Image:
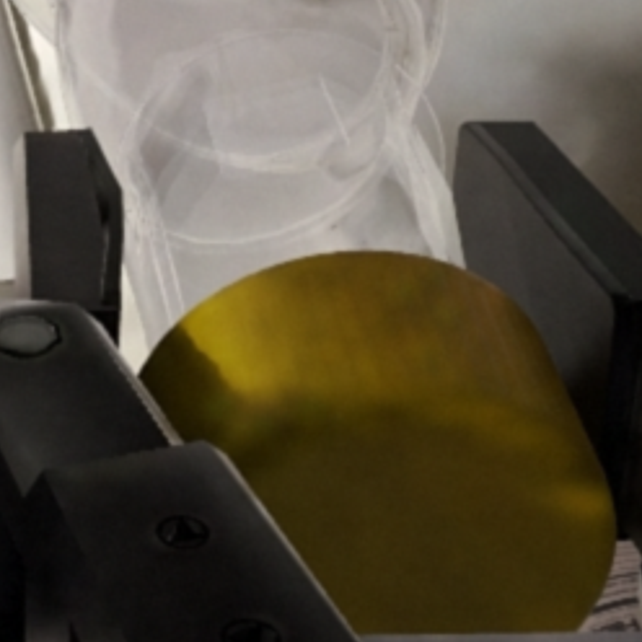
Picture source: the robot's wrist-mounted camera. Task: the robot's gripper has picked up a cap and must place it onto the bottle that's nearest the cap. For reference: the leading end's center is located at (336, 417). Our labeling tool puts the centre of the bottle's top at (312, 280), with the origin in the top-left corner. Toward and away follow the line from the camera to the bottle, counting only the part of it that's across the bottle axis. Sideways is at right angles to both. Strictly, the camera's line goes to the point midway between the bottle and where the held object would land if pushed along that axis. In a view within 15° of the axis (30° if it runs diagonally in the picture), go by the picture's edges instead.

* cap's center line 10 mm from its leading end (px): (365, 509)
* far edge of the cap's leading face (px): (386, 560)
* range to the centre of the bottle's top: 16.4 cm
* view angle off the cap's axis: 45 deg
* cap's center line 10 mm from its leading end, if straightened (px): (364, 500)
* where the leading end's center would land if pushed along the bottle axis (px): (293, 284)

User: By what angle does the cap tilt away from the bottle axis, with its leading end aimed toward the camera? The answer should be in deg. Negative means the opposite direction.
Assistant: 5

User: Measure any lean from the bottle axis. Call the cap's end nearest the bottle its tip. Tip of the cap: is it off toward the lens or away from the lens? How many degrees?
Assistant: Toward the lens, 5°
